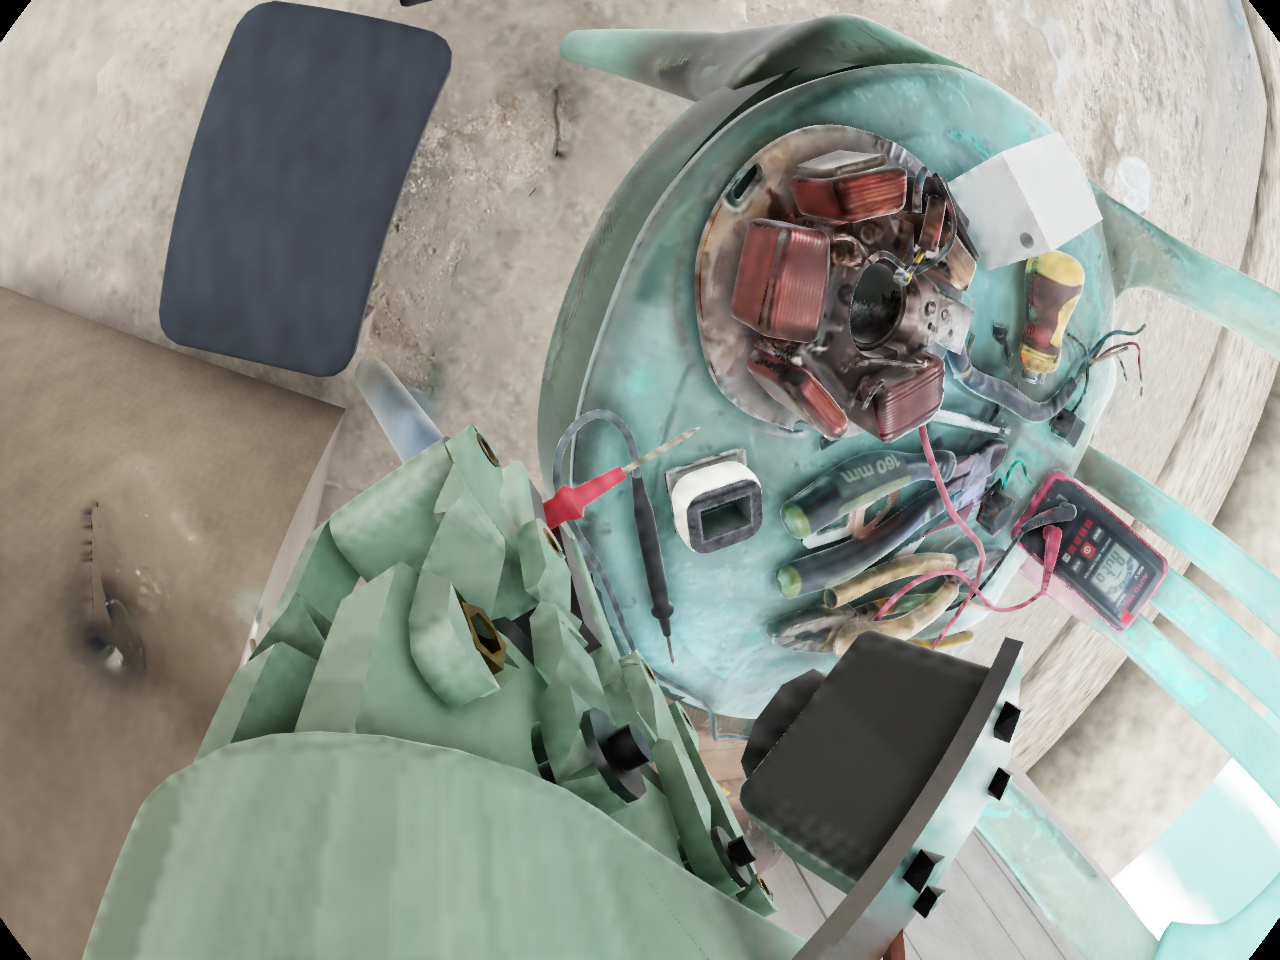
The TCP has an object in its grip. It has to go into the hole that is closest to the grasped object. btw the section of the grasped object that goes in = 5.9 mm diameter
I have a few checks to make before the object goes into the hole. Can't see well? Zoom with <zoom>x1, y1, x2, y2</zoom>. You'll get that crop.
<zoom>420, 0, 1140, 720</zoom>
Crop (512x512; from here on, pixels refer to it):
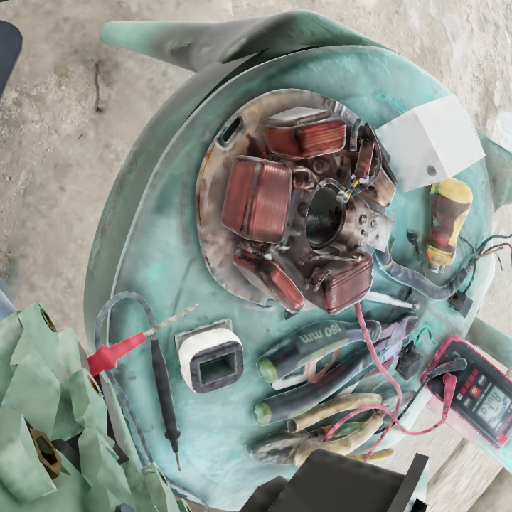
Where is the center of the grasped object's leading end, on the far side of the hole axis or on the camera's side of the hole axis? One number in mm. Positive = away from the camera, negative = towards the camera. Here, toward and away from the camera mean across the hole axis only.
-6
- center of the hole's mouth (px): (431, 171)
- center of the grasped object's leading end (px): (199, 303)
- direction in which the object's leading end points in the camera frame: [0.86, -0.51, 0.00]
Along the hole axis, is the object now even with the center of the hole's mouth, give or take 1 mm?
no
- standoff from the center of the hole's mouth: 153 mm
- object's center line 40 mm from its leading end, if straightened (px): (108, 357)
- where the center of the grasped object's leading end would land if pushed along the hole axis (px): (437, 165)
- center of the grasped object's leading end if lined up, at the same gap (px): (198, 307)
